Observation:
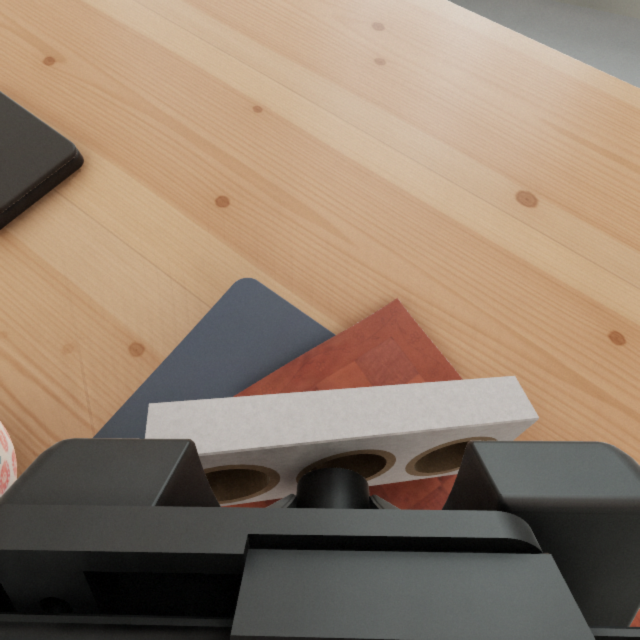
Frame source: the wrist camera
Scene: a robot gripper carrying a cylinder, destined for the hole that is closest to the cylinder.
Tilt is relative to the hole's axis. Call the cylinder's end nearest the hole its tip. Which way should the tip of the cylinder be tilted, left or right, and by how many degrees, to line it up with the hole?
Left, 9.6 degrees
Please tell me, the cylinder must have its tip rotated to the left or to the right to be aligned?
To the left.
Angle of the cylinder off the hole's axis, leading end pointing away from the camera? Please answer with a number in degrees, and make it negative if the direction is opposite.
13.3
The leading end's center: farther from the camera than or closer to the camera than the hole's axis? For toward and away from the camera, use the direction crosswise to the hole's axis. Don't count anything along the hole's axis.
Closer
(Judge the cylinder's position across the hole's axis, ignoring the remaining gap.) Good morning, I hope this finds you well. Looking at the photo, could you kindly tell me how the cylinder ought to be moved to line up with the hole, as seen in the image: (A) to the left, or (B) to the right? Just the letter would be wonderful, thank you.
B
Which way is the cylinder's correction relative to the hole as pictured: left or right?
Right
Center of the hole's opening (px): [346, 471]
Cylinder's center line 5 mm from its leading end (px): [332, 498]
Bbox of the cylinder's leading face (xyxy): [297, 466, 368, 504]
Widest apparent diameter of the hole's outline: 82 px
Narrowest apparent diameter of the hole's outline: 28 px
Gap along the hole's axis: 6.1 mm
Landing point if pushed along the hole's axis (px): [329, 471]
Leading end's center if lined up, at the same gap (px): [349, 485]
